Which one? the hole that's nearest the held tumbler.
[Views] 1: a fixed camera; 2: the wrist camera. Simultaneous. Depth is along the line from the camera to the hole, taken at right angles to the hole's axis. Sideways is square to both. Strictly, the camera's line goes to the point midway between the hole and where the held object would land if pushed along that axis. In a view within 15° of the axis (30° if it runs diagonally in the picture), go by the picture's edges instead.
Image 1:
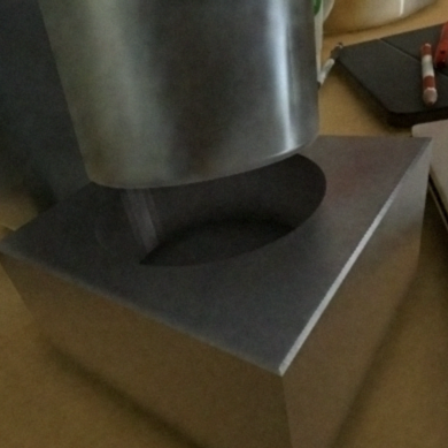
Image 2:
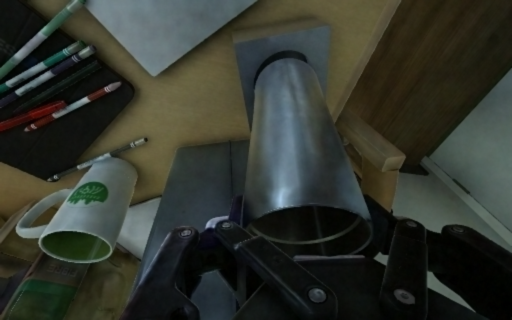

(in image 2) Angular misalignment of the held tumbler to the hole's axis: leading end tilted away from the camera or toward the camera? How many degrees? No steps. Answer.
0°
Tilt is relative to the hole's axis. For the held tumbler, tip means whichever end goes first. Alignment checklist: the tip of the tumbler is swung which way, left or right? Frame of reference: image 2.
right
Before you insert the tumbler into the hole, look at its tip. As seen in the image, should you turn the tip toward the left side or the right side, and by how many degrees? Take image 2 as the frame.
The left side, 10 degrees
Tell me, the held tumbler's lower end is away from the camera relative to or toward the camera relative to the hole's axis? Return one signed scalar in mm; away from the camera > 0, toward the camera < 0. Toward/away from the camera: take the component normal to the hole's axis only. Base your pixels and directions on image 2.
-1.2
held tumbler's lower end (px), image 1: (199, 154)
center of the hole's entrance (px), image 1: (204, 194)
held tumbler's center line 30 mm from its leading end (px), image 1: (183, 55)
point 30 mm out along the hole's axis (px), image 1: (184, 108)
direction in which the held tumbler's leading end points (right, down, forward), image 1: [0.19, 0.90, 0.40]
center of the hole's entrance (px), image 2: (285, 84)
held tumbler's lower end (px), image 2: (286, 89)
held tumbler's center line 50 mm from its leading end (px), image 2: (289, 112)
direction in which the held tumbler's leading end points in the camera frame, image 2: [0.03, -0.71, 0.70]
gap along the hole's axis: 14.3 mm
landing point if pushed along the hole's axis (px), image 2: (283, 84)
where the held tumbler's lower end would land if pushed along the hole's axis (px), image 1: (208, 192)
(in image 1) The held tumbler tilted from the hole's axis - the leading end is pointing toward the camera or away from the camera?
toward
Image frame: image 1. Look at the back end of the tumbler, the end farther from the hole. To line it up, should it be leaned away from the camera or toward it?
Toward it
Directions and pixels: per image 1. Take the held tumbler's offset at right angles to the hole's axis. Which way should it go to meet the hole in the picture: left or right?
Left
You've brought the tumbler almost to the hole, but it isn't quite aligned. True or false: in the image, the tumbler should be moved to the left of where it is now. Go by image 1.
True
